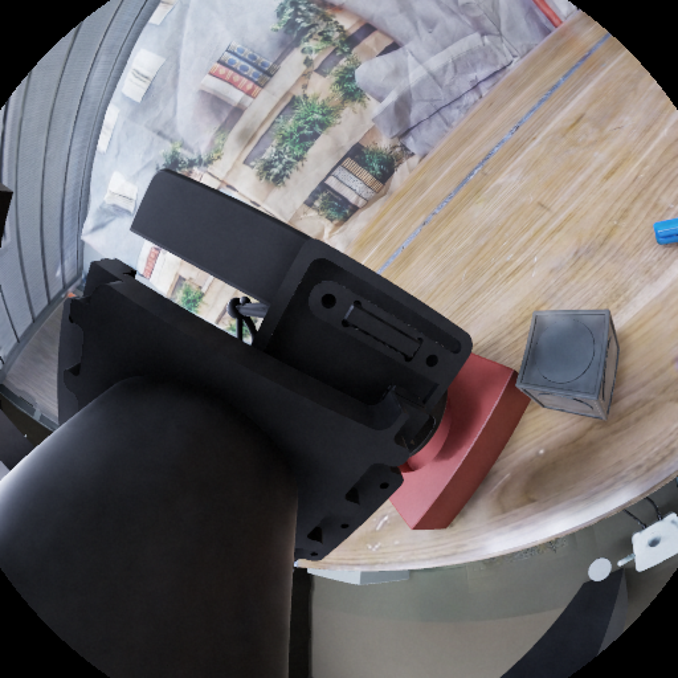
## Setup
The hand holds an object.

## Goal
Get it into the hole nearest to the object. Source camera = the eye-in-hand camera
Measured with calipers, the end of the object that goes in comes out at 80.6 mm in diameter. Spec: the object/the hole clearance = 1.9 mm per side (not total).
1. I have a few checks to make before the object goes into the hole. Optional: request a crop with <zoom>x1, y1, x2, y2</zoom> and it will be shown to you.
<zoom>180, 240, 590, 650</zoom>
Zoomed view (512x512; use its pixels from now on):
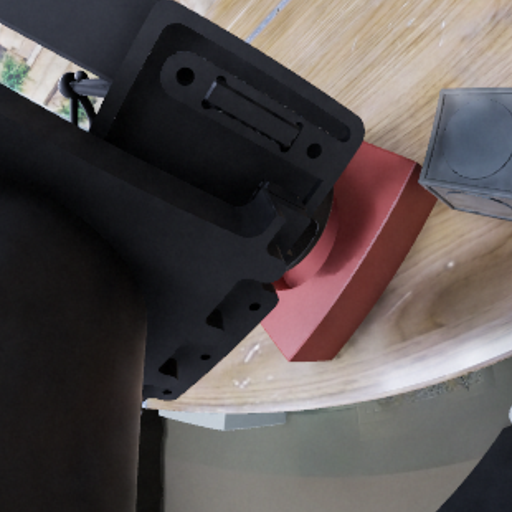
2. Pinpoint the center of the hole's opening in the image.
x=288, y=229
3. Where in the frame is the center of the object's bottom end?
x=285, y=210
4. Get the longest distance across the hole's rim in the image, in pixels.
124 px
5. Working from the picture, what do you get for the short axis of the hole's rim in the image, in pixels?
85 px
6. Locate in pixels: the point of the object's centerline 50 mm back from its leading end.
x=213, y=178
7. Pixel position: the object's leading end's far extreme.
x=252, y=199
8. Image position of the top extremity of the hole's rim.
x=310, y=171
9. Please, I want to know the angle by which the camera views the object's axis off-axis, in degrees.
54°
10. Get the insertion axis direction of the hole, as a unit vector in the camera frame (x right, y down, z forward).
[0.82, 0.42, 0.39]
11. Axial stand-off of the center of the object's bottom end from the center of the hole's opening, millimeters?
29.7 mm
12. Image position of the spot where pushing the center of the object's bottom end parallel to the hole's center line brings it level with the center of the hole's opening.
x=316, y=223
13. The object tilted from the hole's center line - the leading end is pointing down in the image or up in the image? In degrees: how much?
down, 1°
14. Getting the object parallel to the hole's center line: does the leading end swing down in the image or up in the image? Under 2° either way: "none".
none
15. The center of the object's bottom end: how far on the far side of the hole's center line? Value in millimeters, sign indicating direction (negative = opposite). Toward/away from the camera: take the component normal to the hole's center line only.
-22.8
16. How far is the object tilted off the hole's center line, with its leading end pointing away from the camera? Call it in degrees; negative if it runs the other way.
-6
